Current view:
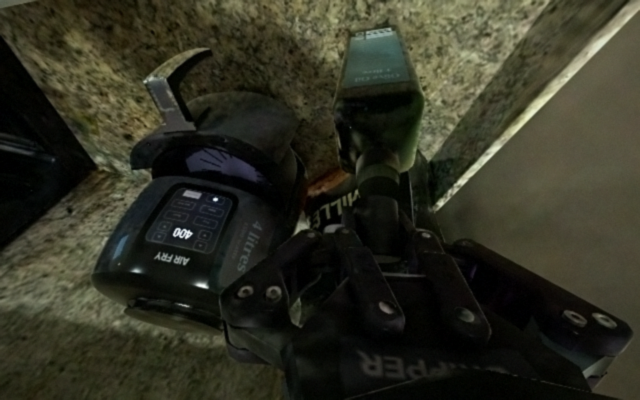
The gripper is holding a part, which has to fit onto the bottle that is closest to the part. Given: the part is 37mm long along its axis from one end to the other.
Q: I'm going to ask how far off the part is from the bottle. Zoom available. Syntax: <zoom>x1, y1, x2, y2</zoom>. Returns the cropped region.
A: <zoom>320, 140, 450, 270</zoom>
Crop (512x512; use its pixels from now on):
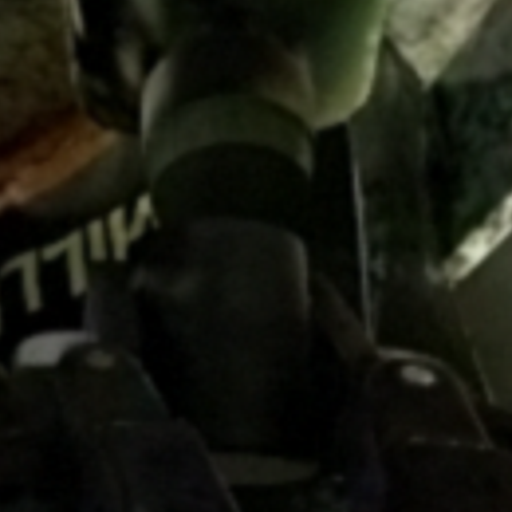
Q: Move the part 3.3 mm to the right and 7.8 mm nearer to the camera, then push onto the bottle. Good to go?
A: No. Tilt the part's rear end 18 degrees nearer to the camera, pivoting on its leading end. Then make that move, and push it straight on.
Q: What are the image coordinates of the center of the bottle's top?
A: (230, 200)
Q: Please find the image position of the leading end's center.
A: (212, 254)
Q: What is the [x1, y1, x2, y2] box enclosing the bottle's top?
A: [150, 142, 312, 252]
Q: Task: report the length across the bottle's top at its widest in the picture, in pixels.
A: 163 px
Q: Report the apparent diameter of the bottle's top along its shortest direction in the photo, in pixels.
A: 109 px
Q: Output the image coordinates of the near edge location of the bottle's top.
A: (228, 141)
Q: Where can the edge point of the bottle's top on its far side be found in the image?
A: (231, 252)
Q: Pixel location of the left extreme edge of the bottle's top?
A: (149, 203)
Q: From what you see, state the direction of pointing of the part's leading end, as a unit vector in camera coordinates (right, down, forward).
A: [0.06, -0.91, 0.40]
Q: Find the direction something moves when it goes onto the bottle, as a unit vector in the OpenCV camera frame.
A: [0.14, -0.74, 0.65]
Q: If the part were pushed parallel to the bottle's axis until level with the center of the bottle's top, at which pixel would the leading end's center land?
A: (211, 231)
